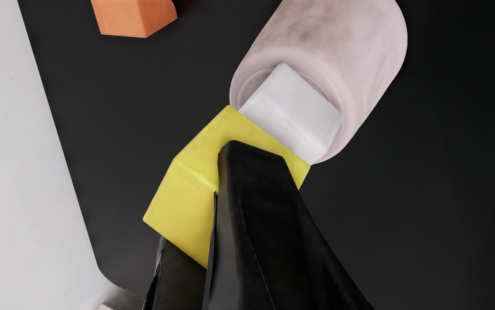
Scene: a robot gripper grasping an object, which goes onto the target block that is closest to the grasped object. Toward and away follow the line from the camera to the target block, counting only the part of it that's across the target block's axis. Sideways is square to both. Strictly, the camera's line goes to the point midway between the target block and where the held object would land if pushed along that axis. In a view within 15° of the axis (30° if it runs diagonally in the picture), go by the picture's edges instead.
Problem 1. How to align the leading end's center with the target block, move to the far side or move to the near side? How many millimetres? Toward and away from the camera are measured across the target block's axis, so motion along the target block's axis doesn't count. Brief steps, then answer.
Leading end at (249, 164), target block at (265, 148)
Gap along the axis ≈ 8.0 mm
Pushed straight on, it lands at (257, 151)
Its miss has a component of 7.6 px to the far side
Scale that way ≈ 2.0 px/mm
Offset = 7.6 / 2.0 = 3.8 mm
So: near side, 3.8 mm
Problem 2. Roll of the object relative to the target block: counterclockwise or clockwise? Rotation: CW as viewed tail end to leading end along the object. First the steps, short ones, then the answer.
Across its leading end, its midline runs from (209, 135) to (288, 193)
Matched to the target block, that would run from (212, 132) to (285, 196)
So it's rolled about 7° counterclockwise
So: counterclockwise
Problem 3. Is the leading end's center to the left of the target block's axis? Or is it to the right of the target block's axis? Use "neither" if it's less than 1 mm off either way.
left
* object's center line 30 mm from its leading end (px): (208, 218)
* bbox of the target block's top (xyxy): [212, 92, 326, 195]
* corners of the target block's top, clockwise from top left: (256, 92), (326, 153), (273, 195), (212, 143)
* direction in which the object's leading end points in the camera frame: [0.41, -0.53, 0.74]
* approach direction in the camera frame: [0.41, -0.57, 0.72]
